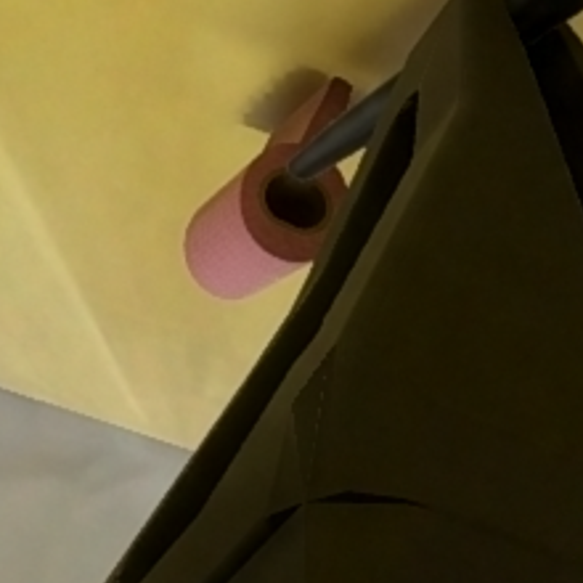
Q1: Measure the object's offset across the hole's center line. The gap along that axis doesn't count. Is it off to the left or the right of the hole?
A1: left

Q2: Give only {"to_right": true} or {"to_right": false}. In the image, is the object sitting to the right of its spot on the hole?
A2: {"to_right": false}

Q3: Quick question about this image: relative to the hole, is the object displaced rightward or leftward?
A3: It's displaced leftward.

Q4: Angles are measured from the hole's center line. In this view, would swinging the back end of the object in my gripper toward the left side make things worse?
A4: No

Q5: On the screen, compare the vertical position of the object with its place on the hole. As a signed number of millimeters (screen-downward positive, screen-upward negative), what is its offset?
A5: -2.7 mm
